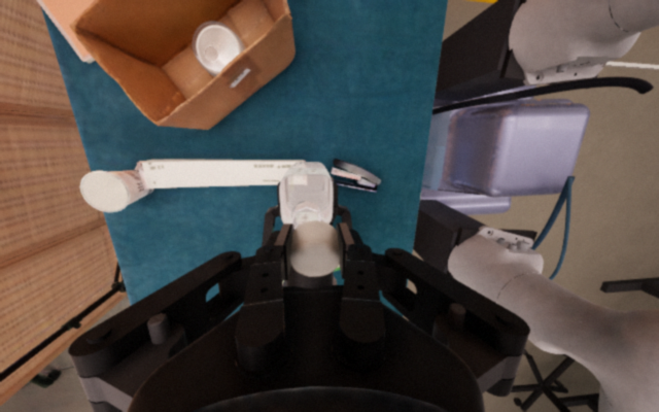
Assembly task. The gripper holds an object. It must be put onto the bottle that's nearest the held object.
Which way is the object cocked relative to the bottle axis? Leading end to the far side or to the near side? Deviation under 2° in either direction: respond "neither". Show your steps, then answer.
Leading end at (315, 238)
20 mm back along its center line: (315, 260)
If it were straight, that would be at (315, 252)
The difference has a component of 8.9 px to the far side
At about 1.44 px/mm, that's 8.9 / 1.44 = 6.2 mm
Its back end leans asin(6.2 / 20) = 18° that way, so its leading end points to the near side
So: Near side
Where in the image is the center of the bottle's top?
(306, 221)
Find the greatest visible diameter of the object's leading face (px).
47 px
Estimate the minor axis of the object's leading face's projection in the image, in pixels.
34 px
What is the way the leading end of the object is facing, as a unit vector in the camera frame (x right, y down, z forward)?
[-0.05, -0.58, 0.82]
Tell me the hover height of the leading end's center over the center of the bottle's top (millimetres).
32.5 mm
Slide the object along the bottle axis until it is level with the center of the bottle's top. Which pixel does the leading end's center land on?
(314, 221)
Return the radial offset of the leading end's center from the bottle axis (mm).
6.5 mm
